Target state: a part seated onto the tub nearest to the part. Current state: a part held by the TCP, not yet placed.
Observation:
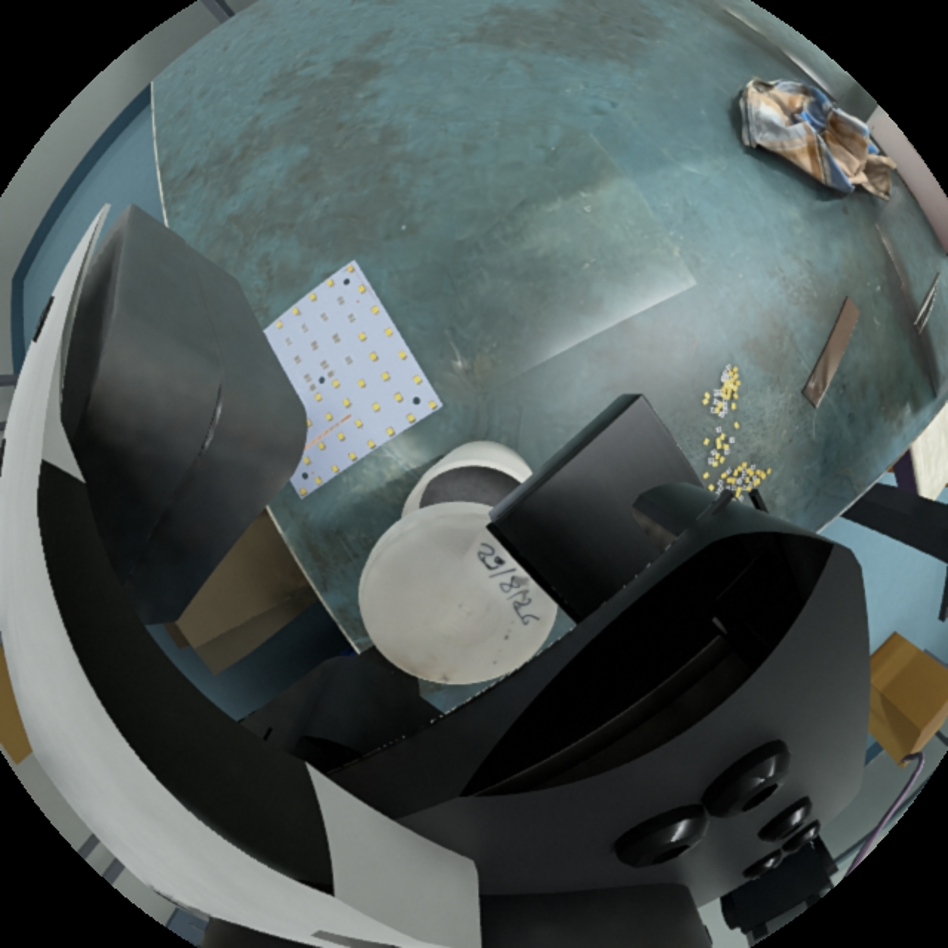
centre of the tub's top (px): [474, 535]
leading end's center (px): [458, 589]
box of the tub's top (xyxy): [400, 459, 550, 602]
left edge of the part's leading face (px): [365, 573]
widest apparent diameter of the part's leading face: 185 px
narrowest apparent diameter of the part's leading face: 157 px
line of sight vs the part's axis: 31°
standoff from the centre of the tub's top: 11.6 mm
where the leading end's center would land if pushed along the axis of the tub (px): [462, 574]
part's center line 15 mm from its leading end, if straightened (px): [453, 612]
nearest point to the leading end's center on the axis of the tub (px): [471, 547]
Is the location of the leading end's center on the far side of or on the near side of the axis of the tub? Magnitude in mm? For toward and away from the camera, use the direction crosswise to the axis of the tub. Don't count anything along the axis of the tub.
far side, 15.9 mm
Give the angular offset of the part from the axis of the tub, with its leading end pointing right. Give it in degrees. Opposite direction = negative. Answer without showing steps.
-9
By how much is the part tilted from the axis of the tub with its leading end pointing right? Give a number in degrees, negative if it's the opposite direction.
-9
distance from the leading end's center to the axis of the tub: 16.0 mm
